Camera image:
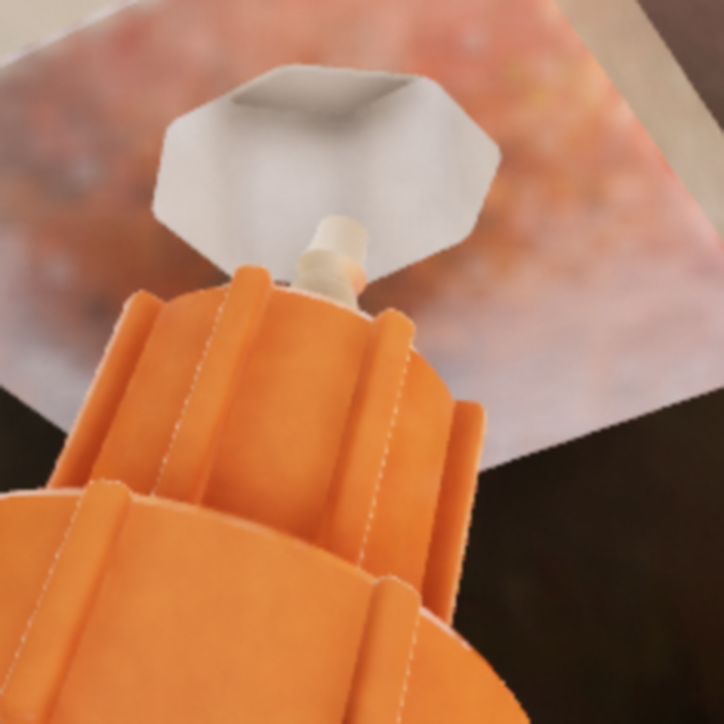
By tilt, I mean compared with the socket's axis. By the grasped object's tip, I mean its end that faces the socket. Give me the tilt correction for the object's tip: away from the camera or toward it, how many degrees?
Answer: Toward the camera, 3°

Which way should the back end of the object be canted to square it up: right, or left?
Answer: It should be canted right.

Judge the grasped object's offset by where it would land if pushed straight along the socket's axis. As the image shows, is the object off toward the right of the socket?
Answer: Yes

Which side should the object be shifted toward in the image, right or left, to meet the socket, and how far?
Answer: Left, 1.7 mm
